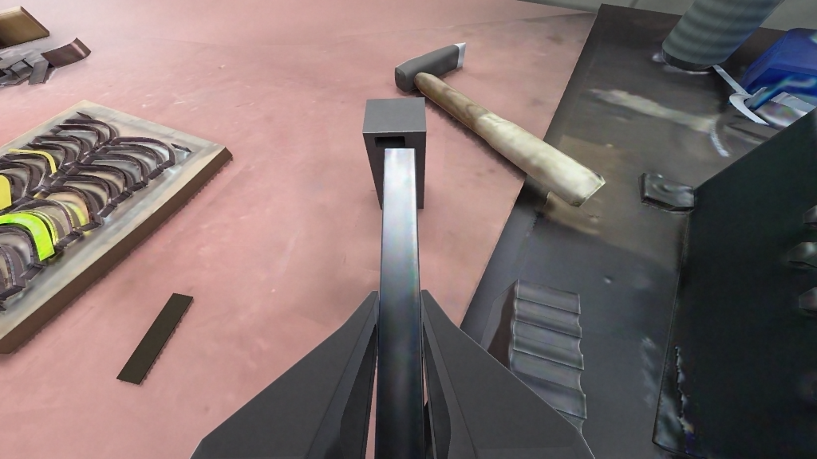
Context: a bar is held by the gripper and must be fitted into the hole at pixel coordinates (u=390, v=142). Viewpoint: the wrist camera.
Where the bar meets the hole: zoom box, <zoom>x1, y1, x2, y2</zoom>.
<zoom>330, 110, 490, 270</zoom>
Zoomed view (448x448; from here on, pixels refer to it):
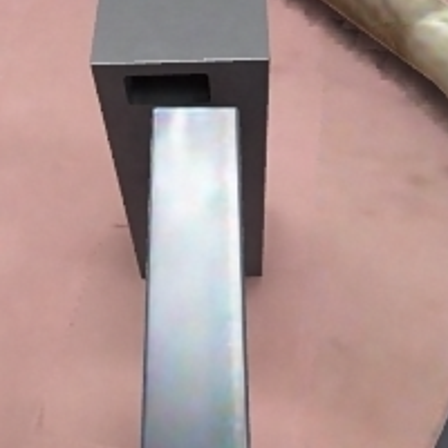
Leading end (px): [196, 117]
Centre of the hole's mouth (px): [167, 89]
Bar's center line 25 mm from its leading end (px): [196, 207]
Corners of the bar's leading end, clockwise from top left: [151, 104], [239, 104], [238, 128], [154, 129]
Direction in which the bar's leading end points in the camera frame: [-0.01, -0.91, 0.41]
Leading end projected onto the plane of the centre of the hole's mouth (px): [197, 76]
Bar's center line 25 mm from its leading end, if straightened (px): [194, 200]
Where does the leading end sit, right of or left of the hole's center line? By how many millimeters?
7 mm right
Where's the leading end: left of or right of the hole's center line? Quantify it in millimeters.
7 mm right
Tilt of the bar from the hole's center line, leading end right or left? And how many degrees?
1° left
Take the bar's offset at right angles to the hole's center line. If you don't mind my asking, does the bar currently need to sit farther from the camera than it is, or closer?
farther
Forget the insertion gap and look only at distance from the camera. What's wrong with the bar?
Too close to the camera.
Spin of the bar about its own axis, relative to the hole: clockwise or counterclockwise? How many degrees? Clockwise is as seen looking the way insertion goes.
2° clockwise
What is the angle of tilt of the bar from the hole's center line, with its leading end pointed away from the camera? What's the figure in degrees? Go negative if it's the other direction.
-6
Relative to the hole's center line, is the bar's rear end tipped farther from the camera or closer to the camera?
Farther
